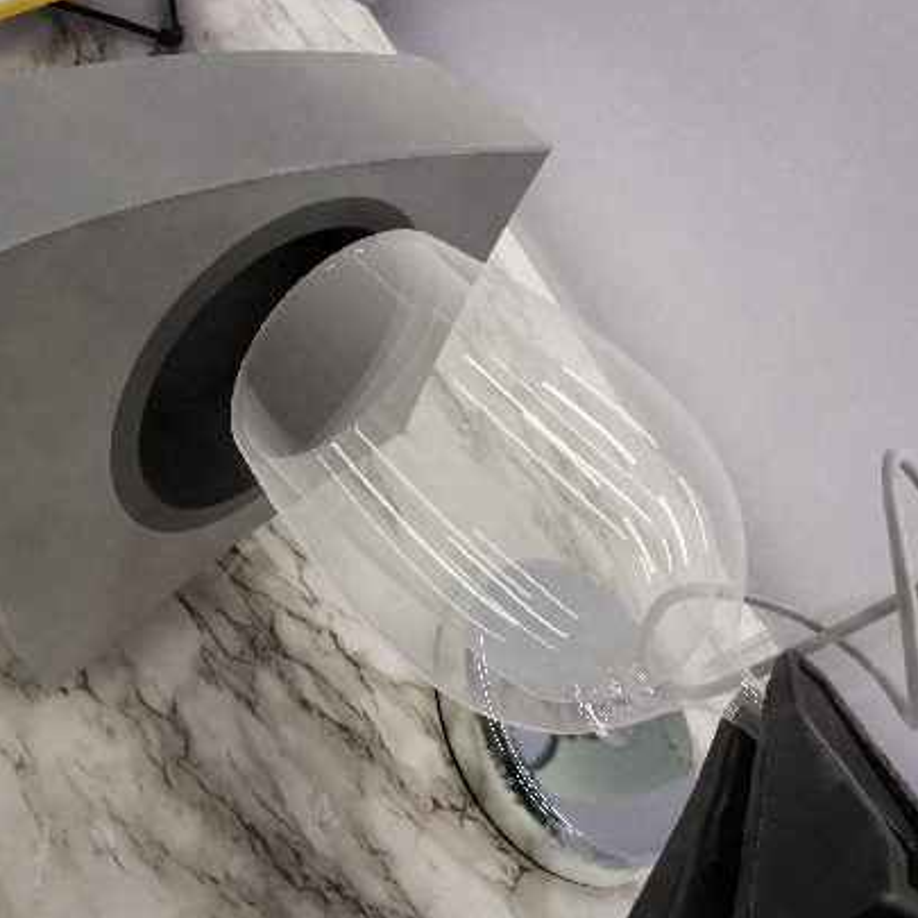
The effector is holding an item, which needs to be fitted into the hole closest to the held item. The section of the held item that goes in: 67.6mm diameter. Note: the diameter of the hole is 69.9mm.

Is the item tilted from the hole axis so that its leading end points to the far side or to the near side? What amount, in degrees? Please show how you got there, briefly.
If it were straight, the item would be seen about 63° from end-on
It's seen about 59° from end-on
Its back end leans 63 - 59 = 4° to the near side, so its leading end points to the far side
So: Far side, 4°

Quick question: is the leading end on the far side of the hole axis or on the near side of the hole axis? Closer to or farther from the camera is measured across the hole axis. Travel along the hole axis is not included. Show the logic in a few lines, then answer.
Leading end at (345, 352), hole at (278, 376)
Gap along the axis ≈ 7.0 mm
Pushed straight in, it lands at (325, 333)
Its miss has a component of 5.8 px to the far side
Scale that way ≈ 2.3 px/mm
Offset = 5.8 / 2.3 = 2.5 mm
So: Far side
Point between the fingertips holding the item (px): (808, 716)
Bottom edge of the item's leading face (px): (251, 460)
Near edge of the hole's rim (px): (199, 310)
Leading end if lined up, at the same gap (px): (298, 396)
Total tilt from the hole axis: 3°
